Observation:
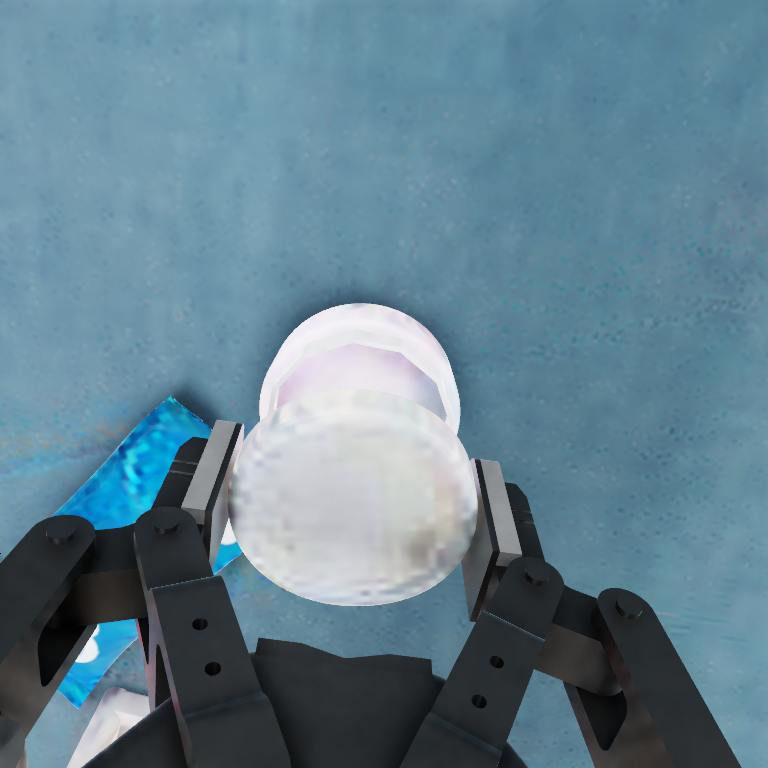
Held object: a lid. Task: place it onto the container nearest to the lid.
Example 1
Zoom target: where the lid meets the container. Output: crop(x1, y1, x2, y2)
crop(180, 300, 560, 680)
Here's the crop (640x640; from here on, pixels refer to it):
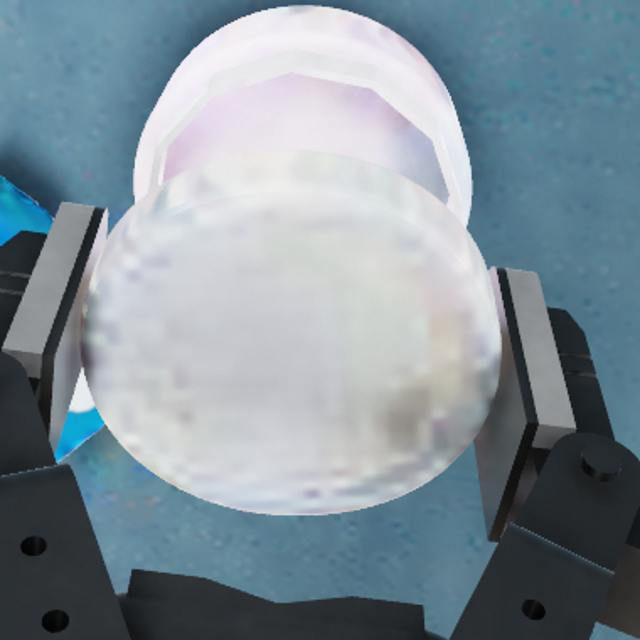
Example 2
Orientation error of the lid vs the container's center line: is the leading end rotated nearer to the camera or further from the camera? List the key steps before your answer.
Leading end at (293, 324)
10 mm back along its center line: (290, 369)
If it were straight, that would be at (290, 362)
The difference has a component of 7.3 px further from the camera
At about 6.09 px/mm, that's 7.3 / 6.09 = 1.2 mm
Its tail end leans asin(1.2 / 10) = 7° that way, so its leading end points nearer to the camera
Final answer: nearer
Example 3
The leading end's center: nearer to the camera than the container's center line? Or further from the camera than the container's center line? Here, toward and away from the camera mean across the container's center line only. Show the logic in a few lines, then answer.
Leading end at (293, 324), container at (302, 215)
Gap along the axis ≈ 30.4 mm
Pushed straight on, it lands at (303, 230)
Its miss has a component of 15.5 px further from the camera
Scale that way ≈ 5.27 px/mm
Offset = 15.5 / 5.27 = 2.9 mm
Final answer: further
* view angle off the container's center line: 26°
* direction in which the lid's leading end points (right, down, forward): [0.01, -0.49, 0.87]
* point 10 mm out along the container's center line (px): (299, 242)
